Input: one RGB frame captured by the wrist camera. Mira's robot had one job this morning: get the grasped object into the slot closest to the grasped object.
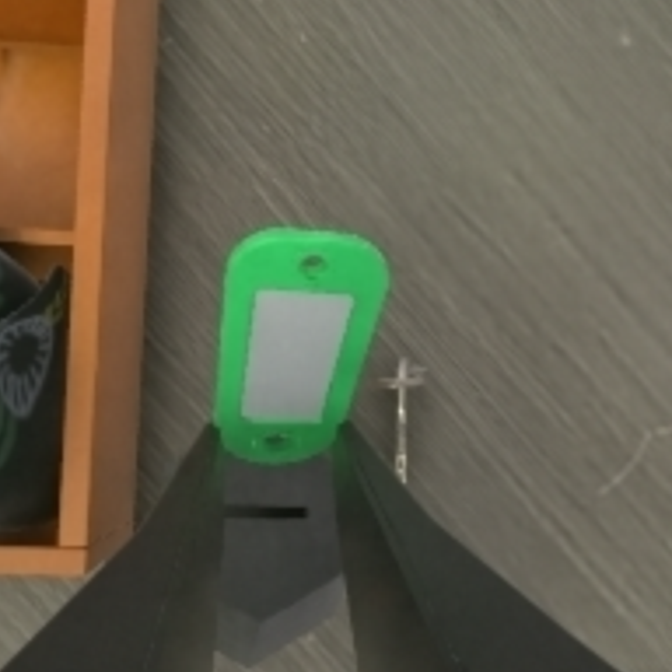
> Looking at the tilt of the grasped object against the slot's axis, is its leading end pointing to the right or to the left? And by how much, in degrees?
1° left

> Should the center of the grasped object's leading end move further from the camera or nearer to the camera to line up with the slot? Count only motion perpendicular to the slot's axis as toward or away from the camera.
further

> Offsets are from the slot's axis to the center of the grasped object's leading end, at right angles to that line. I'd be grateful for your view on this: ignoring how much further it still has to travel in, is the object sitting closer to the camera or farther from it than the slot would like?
closer

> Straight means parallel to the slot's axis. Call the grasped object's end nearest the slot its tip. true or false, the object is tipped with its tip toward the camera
true

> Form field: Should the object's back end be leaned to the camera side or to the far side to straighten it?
The back end should be leaned 2° to the camera side.

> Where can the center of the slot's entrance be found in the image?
[259, 512]

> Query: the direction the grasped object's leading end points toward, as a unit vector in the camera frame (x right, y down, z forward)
[-0.17, 0.63, 0.76]

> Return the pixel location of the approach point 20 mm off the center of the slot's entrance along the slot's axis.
[267, 464]

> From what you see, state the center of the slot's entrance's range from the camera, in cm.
13.9 cm

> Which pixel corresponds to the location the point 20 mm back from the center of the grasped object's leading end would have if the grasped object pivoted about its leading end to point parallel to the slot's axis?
[284, 391]

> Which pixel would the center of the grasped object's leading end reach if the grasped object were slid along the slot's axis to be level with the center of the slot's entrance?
[259, 524]
